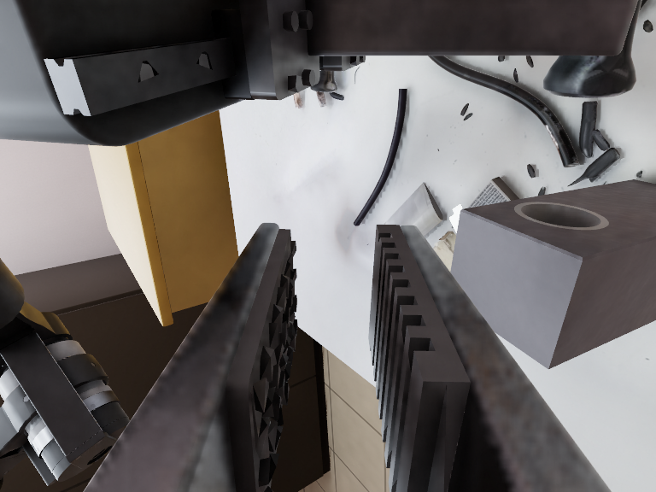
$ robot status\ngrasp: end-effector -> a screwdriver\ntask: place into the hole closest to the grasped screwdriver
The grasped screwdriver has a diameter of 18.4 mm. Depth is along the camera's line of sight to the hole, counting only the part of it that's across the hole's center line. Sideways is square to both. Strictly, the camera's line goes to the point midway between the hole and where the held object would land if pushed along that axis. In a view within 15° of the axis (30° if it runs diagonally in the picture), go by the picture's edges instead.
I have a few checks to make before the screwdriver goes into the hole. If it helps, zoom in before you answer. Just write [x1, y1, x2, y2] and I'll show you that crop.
[396, 70, 656, 330]
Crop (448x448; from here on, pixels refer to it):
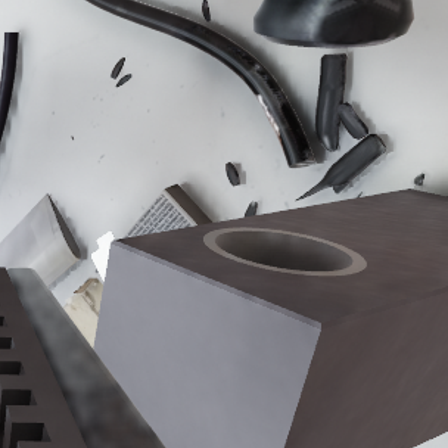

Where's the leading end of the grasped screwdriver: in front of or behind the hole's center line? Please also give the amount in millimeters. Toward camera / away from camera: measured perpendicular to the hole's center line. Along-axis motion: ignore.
In front, 4.0 mm

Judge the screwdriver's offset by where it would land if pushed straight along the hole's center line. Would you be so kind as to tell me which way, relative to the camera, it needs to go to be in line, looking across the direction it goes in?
Away from the camera

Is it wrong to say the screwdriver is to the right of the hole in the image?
Yes

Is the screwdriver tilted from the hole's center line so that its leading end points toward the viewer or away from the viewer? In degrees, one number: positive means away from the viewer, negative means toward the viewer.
8
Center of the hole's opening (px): (281, 249)
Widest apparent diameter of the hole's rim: 140 px
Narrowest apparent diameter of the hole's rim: 35 px
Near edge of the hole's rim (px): (276, 267)
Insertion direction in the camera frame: [-0.02, 0.91, 0.41]
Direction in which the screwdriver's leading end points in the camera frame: [0.08, 0.86, 0.50]
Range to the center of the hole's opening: 12.5 cm
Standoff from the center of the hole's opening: 31.2 mm
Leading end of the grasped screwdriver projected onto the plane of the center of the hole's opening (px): (267, 254)
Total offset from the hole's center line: 4.3 mm
